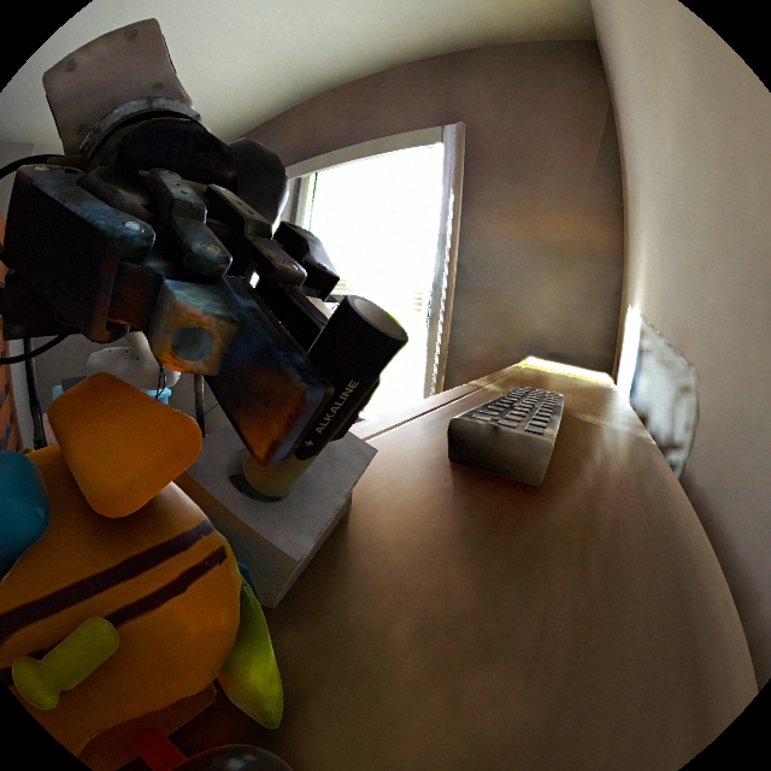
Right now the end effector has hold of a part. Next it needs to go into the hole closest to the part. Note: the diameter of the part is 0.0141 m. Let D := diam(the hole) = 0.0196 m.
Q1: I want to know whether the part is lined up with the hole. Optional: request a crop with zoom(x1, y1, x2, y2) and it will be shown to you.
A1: zoom(100, 240, 390, 530)
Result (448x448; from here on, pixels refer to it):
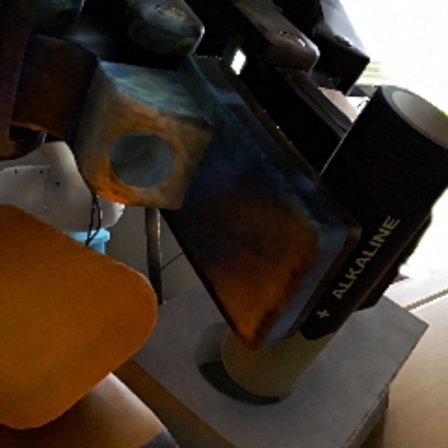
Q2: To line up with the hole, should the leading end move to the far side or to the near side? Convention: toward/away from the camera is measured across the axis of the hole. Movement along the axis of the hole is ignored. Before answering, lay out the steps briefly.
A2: Leading end at (257, 364), hole at (247, 360)
Gap along the axis ≈ 2.8 mm
Pushed straight in, it lands at (252, 375)
Its miss has a component of 11.5 px to the near side
Scale that way ≈ 3.97 px/mm
Offset = 11.5 / 3.97 = 2.9 mm
Answer: Far side
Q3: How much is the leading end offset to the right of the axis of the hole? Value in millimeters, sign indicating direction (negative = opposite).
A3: 1.8
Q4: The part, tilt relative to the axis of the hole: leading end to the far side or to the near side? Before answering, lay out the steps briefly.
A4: If it were straight, the part would be seen about 47° from end-on
It's seen about 41° from end-on
Its back end leans 47 - 41 = 6° to the near side, so its leading end points to the far side
Answer: Far side
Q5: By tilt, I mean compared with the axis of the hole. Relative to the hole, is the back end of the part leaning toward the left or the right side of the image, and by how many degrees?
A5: Toward the right side, 7 degrees
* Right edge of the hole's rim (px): (299, 382)
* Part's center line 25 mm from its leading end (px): (324, 265)
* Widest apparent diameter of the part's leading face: 83 px
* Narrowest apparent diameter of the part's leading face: 61 px
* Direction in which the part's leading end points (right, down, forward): [-0.58, 0.70, 0.42]
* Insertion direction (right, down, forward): [-0.47, 0.81, 0.35]
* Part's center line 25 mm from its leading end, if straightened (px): (309, 245)
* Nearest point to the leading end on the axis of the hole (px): (251, 349)
